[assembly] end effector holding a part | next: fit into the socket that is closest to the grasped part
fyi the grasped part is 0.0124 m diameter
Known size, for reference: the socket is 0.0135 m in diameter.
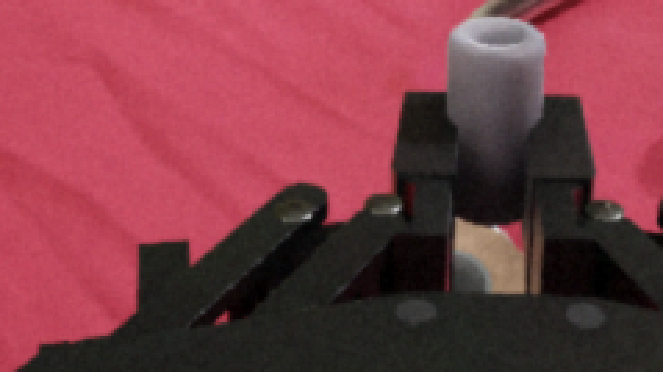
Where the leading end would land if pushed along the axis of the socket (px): [506, 287]
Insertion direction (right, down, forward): [0.14, 0.76, 0.63]
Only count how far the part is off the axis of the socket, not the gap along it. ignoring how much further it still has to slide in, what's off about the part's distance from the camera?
it's too close
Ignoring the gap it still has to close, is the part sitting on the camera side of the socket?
Yes
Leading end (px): [490, 204]
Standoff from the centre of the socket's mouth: 1.8 cm
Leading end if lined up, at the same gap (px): [420, 207]
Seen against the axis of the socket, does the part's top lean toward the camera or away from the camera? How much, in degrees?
Away, 15.6 degrees
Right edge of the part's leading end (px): [535, 202]
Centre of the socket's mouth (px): [440, 290]
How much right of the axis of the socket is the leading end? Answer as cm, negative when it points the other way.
0.9
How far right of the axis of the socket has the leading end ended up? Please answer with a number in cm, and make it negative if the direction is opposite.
0.9
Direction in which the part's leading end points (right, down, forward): [-0.03, 0.92, 0.38]
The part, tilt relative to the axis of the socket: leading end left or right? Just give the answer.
Left
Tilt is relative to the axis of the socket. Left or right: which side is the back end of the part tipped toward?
Right
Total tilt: 19.5 degrees
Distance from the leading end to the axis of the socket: 1.0 cm
